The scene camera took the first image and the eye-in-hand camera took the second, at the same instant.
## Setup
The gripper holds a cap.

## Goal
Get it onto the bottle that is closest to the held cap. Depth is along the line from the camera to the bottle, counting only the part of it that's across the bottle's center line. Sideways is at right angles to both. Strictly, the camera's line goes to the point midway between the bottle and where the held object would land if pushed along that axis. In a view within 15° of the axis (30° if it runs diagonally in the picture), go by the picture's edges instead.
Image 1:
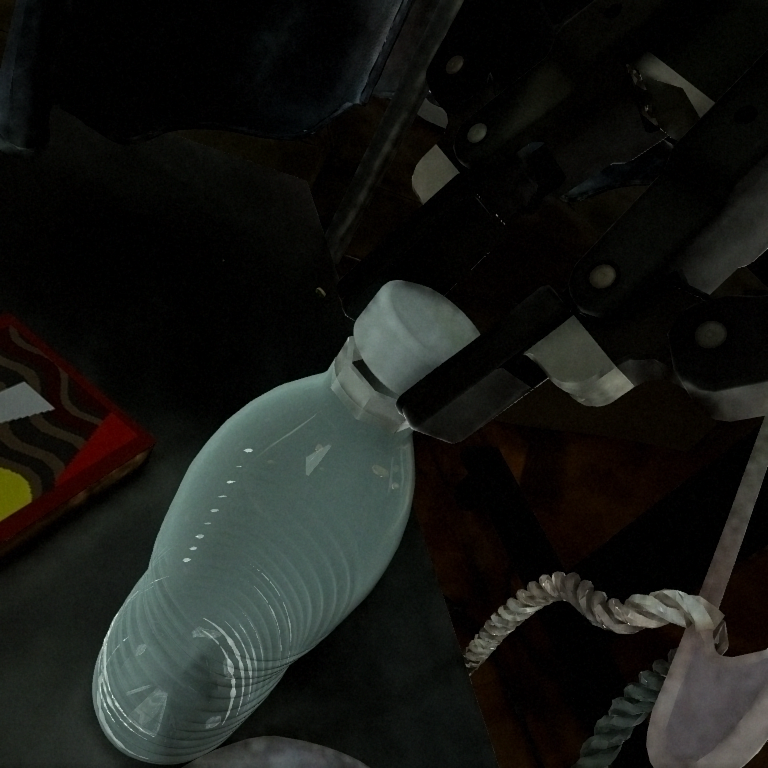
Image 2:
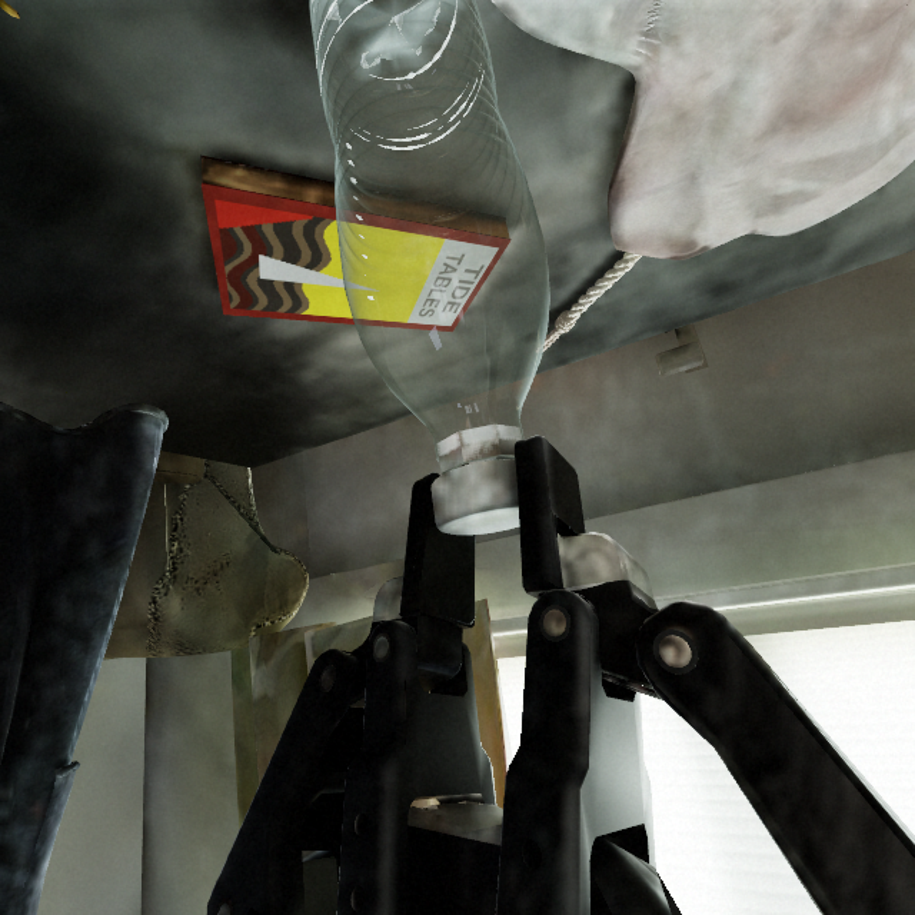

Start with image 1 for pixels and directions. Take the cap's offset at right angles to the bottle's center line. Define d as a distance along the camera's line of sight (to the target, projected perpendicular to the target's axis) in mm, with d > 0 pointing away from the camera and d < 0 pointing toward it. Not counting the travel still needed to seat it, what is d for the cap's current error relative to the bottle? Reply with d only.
1

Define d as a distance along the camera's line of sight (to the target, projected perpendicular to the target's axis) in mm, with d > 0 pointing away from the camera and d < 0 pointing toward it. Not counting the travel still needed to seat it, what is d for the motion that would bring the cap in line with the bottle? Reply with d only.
-1

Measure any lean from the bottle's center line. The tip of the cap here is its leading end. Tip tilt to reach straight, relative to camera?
3° away from the camera.

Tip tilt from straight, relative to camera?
3° toward the camera.

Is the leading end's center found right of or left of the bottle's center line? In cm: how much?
0.2 cm right

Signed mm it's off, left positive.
-2 mm

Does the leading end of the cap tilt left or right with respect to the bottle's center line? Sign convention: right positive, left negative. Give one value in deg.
-5

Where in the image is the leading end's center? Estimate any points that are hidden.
(408, 360)

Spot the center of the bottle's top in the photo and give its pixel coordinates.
(393, 367)

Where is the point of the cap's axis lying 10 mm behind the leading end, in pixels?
(434, 330)

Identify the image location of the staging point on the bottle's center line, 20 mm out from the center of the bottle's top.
(438, 302)

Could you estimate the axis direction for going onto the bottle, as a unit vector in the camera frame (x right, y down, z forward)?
[-0.46, 0.67, 0.58]

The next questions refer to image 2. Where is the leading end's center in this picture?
(485, 479)

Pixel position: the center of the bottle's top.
(484, 468)

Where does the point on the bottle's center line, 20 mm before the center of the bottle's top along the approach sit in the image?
(498, 541)

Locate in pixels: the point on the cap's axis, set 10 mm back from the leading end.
(491, 515)

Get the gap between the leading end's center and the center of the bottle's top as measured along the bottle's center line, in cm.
0.3

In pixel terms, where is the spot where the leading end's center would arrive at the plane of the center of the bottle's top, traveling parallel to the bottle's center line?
(483, 467)

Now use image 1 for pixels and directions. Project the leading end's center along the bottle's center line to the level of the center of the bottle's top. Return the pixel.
(400, 370)

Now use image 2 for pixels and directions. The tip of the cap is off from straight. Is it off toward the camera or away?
away

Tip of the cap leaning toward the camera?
No
